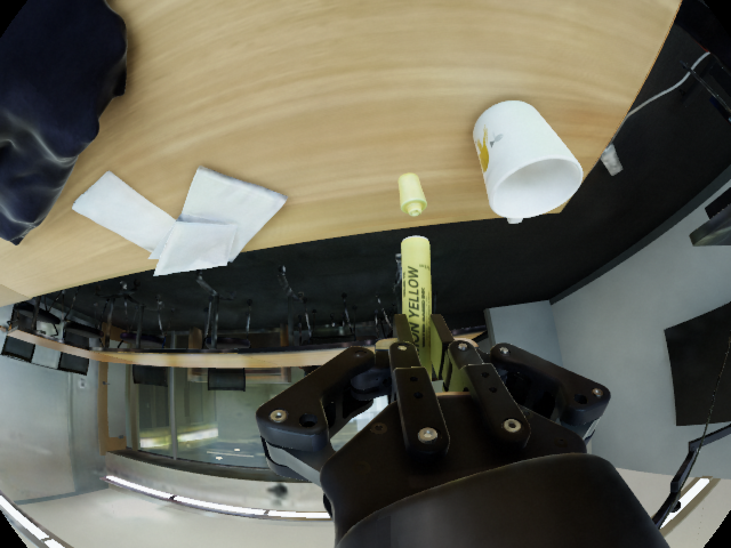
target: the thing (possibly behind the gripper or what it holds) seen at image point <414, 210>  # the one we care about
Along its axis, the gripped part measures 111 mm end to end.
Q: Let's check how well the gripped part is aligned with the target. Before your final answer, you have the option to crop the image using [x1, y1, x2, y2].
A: [340, 190, 460, 310]
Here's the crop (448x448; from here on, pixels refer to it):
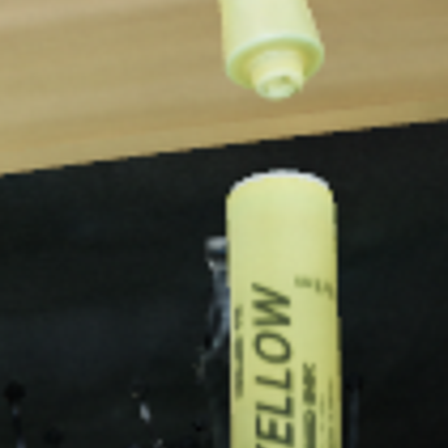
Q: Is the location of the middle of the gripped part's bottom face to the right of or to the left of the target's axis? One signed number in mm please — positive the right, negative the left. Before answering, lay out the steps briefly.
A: Leading end at (280,193), target at (278,79)
Gap along the axis ≈ 23.4 mm
Pushed straight on, it lands at (259,82)
Its miss has a component of 19.7 px to the left
Scale that way ≈ 5.45 px/mm
Offset = 19.7 / 5.45 = 3.6 mm
Answer: -3.6
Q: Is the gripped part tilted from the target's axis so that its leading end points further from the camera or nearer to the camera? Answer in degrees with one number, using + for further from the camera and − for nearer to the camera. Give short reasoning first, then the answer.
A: Leading end at (280,193)
30 mm back along its center line: (285,357)
If it were straight, that would be at (308,354)
The difference has a component of 0.4 px further from the camera
At about 1.93 px/mm, that's 0.4 / 1.93 = 0.2 mm
Its back end leans asin(0.2 / 30) = 0° that way
Answer: 0
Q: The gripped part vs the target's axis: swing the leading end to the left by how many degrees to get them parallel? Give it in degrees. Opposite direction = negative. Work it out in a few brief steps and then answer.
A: Leading end at (280,193)
30 mm back along its center line: (285,357)
If it were straight, that would be at (308,354)
The difference has a component of 22.8 px to the left
At about 6.1 px/mm, that's 22.8 / 6.1 = 3.7 mm
Its back end leans asin(3.7 / 30) = 7° that way, so its leading end points to the right
Answer: 7
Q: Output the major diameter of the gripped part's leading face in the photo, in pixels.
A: 104 px
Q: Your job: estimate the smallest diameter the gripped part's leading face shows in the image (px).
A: 46 px
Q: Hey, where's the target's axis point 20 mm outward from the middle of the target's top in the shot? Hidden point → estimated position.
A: (297,173)
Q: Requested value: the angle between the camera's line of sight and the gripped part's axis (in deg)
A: 64°
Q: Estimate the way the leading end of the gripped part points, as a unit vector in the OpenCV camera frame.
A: [0.03, -0.94, 0.34]
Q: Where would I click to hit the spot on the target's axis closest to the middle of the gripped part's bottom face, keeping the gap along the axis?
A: (300,190)
